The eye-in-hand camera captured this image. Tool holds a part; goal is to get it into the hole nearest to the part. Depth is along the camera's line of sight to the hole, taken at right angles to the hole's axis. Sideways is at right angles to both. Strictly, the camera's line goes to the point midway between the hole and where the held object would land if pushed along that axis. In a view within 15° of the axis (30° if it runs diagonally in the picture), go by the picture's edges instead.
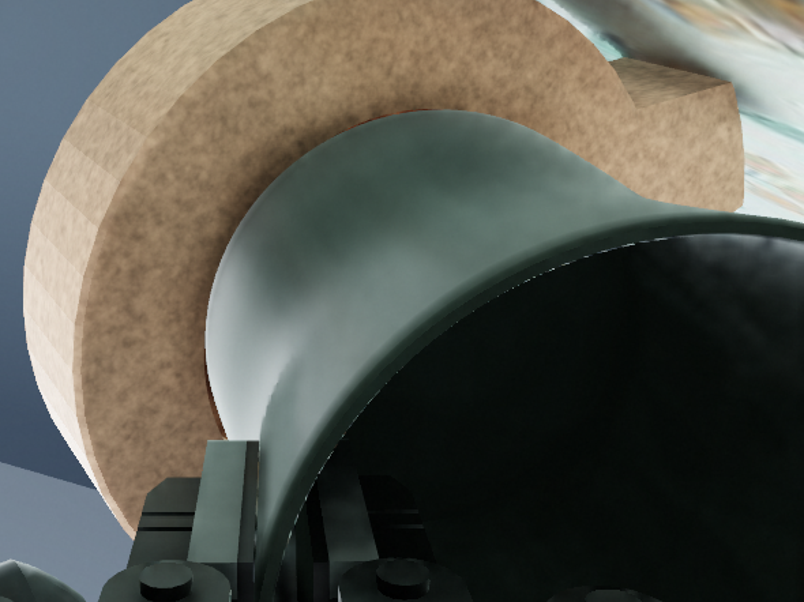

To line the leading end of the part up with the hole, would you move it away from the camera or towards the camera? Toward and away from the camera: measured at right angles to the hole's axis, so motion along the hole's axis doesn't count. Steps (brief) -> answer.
Leading end at (425, 328), hole at (402, 320)
Gap along the axis ≈ 13.9 mm
Pushed straight in, it lands at (386, 302)
Its miss has a component of 22.8 px towards the camera
Scale that way ≈ 3.99 px/mm
Offset = 22.8 / 3.99 = 5.7 mm
=> away
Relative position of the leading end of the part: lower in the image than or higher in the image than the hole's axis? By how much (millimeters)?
higher, 1.2 mm
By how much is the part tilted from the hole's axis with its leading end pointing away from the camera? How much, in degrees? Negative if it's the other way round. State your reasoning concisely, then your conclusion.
Leading end at (425, 328)
50 mm back along its center line: (518, 442)
If it were straight, that would be at (608, 447)
The difference has a component of 65.0 px towards the camera
At about 4.66 px/mm, that's 65.0 / 4.66 = 13.9 mm
Its back end leans asin(13.9 / 50) = 16° that way, so its leading end points away from the camera
=> 16
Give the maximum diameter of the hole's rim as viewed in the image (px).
430 px
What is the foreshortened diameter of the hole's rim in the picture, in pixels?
336 px
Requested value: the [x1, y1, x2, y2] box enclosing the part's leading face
[205, 108, 633, 525]
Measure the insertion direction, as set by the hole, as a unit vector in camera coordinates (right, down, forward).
[-0.44, -0.30, 0.84]
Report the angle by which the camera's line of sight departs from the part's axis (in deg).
25°
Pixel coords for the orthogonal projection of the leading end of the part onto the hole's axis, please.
(441, 346)
